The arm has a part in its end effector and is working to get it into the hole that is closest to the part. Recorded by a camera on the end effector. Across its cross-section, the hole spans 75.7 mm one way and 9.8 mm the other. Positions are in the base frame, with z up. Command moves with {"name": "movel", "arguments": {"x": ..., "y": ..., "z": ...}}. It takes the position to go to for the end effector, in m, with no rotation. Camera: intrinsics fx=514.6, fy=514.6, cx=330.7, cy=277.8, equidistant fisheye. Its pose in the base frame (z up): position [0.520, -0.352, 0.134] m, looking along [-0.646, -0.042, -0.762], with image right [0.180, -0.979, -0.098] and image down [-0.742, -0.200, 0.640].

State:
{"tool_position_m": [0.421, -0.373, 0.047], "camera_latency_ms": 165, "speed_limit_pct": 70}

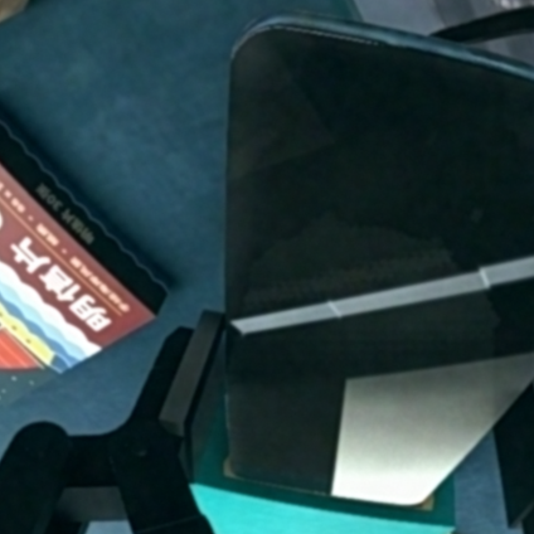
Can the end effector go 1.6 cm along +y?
{"name": "movel", "arguments": {"x": 0.421, "y": -0.357, "z": 0.047}}

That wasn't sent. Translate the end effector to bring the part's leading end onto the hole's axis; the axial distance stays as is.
{"name": "movel", "arguments": {"x": 0.421, "y": -0.375, "z": 0.045}}
